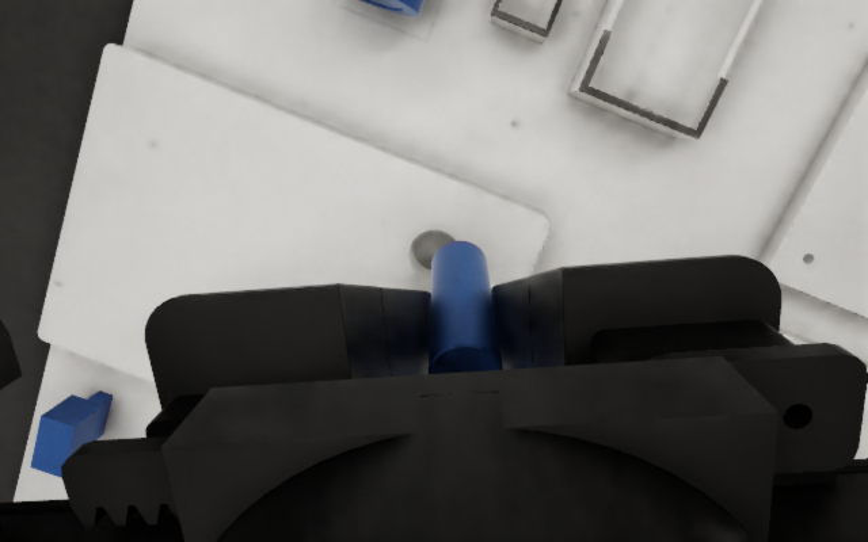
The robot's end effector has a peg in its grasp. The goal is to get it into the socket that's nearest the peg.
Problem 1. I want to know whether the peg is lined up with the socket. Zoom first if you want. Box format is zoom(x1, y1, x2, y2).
zoom(280, 110, 560, 390)
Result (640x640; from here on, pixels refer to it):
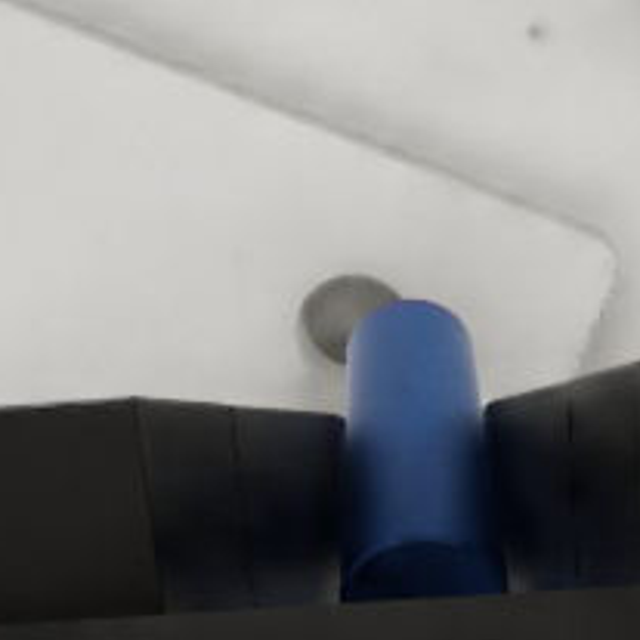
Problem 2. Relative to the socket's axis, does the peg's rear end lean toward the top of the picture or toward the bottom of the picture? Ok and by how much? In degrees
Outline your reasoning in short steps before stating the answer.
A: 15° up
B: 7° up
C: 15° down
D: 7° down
Leading end at [410, 353]
30 mm back along its center line: [414, 484]
If it were straight, that would be at [406, 417]
The difference has a component of 69.7 px toward the bottom of the picture
At about 9.0 px/mm, that's 69.7 / 9.0 = 7.7 mm
Its rear end leans asin(7.7 / 30) = 15° that way, so its leading end points toward the top of the picture
So: C
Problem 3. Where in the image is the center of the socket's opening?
[353, 333]
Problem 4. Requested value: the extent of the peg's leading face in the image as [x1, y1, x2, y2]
[347, 297, 473, 407]
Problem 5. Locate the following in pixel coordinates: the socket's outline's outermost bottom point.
[353, 390]
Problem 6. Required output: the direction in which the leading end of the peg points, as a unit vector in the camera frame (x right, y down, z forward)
[0.02, -0.48, 0.88]
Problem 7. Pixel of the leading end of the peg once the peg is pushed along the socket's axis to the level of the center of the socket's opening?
[412, 319]
